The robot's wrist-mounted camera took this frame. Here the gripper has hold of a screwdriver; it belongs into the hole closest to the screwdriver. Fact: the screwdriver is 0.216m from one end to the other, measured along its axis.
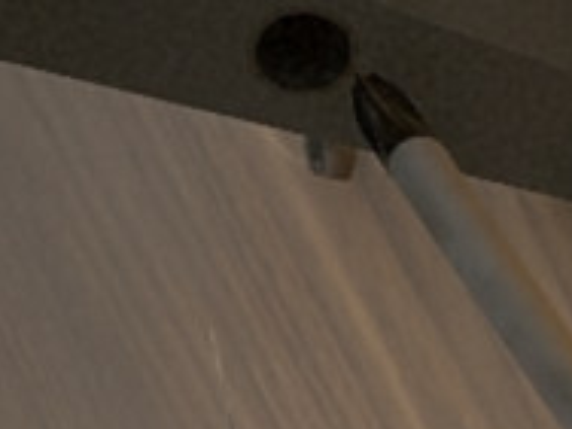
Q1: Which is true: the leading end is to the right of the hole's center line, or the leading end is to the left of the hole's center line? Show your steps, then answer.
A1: Leading end at x=362, y=81, hole at x=304, y=53
Gap along the axis ≈ 5.8 mm
Pushed straight in, it lands at x=338, y=38
Its miss has a component of 37.7 px right
Scale that way ≈ 10.03 px/mm
Offset = 37.7 / 10.03 = 3.8 mm
So: Right

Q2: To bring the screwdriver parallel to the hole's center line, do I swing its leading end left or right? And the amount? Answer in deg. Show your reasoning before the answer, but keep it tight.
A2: Leading end at x=362, y=81
30 mm back along its center line: x=514, y=305
If it were straight, that would be at x=495, y=315
The difference has a component of 21.9 px right
At about 10.33 px/mm, that's 21.9 / 10.33 = 2.1 mm
Its tail end leans asin(2.1 / 30) = 4° that way, so its leading end points left
So: 4° right

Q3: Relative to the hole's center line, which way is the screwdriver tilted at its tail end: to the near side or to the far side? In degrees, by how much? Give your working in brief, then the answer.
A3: Leading end at x=362, y=81
30 mm back along its center line: x=514, y=305
If it were straight, that would be at x=495, y=315
The difference has a component of 1.4 px to the near side
At about 6.39 px/mm, that's 1.4 / 6.39 = 0.2 mm
Its tail end leans asin(0.2 / 30) = 0° that way
So: 0°

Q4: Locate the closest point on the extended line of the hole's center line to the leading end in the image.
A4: x=328, y=96
